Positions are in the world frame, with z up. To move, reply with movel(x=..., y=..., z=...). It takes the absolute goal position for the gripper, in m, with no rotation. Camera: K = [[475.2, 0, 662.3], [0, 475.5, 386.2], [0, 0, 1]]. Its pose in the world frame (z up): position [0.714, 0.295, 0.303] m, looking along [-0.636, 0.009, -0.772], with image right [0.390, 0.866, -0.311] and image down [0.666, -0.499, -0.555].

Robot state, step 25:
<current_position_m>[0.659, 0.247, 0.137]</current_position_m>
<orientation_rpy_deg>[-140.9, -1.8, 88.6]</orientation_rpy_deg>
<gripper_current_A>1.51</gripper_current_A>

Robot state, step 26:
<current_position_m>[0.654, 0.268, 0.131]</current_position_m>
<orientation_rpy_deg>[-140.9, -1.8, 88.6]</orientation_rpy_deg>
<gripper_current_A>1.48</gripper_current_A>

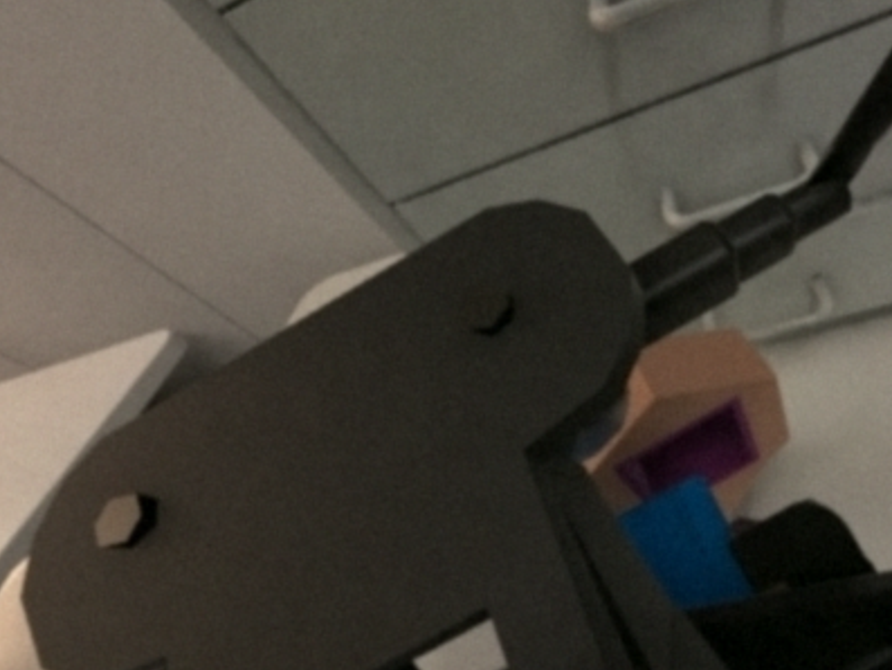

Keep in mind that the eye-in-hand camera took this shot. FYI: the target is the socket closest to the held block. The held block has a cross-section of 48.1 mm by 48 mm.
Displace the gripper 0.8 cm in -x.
movel(x=0.646, y=0.268, z=0.131)
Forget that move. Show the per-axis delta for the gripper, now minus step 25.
[-0.005, 0.021, -0.006]
